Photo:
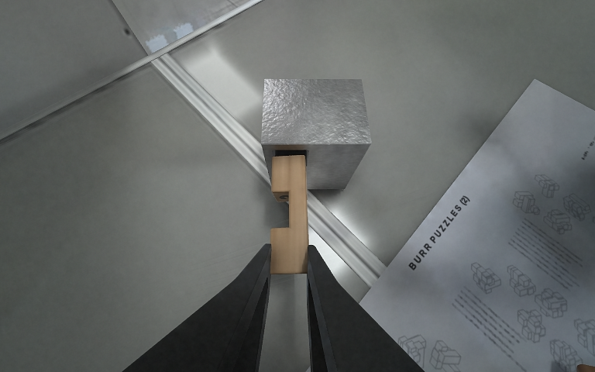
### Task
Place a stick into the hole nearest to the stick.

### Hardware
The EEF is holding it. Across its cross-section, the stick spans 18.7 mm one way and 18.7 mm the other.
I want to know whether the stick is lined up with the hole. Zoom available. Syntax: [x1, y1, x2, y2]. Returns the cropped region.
[220, 140, 400, 320]
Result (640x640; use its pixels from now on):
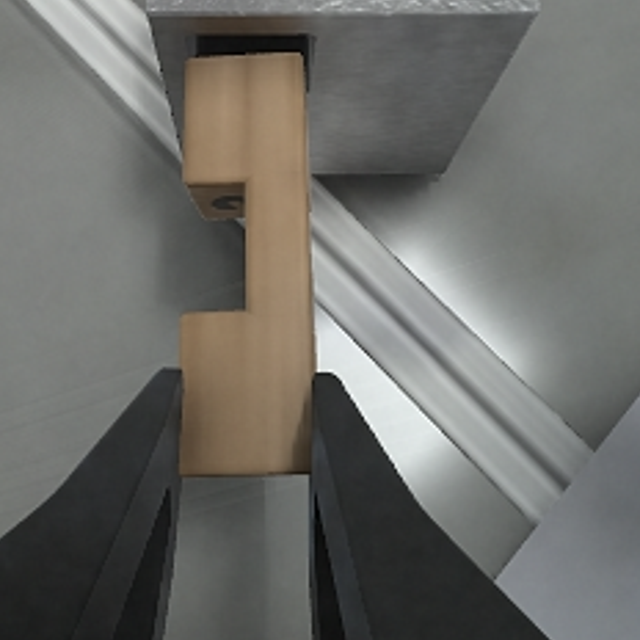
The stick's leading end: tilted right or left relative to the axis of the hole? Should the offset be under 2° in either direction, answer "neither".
neither
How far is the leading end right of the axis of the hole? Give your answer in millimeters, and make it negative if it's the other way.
-0.3
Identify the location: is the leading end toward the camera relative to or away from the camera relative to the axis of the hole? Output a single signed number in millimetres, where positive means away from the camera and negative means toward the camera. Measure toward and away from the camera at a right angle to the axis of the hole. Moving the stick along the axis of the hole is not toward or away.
0.4
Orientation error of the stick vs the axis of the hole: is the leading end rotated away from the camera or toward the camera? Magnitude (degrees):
toward, 1°
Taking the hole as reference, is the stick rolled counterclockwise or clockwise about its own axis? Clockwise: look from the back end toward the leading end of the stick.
counterclockwise
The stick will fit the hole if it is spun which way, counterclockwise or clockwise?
clockwise
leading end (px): x=249, y=79
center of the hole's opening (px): x=251, y=66
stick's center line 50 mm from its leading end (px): x=252, y=387
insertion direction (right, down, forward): [-0.01, -0.93, 0.37]
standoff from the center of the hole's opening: 2.2 mm
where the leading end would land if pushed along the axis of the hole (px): x=249, y=67
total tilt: 1°
